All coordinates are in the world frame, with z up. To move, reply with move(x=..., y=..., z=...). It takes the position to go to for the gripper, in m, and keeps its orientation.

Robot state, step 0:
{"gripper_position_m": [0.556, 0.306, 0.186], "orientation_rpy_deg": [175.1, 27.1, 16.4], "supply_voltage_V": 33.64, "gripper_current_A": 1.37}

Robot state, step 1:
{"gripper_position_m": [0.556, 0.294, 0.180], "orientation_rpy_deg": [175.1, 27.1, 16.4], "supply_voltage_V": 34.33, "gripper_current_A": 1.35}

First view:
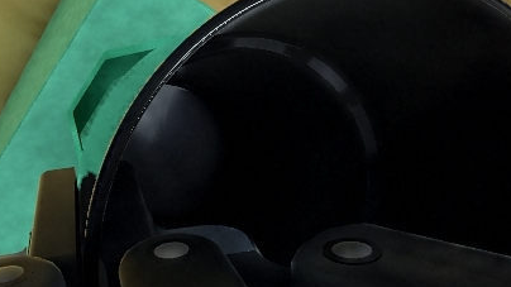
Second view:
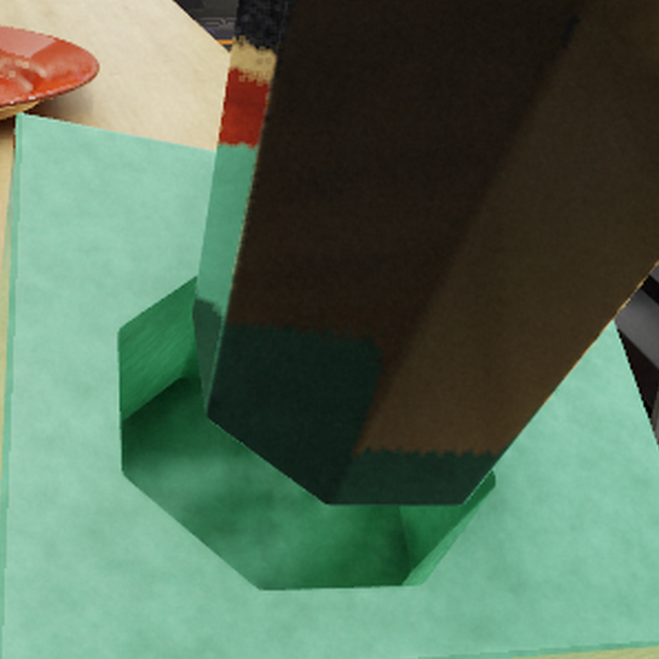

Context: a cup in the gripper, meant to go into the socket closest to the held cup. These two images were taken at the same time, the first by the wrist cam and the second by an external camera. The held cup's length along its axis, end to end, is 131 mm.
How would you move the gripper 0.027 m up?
move(x=0.556, y=0.294, z=0.207)

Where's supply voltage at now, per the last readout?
34.33 V

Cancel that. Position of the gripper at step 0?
[0.556, 0.306, 0.186]
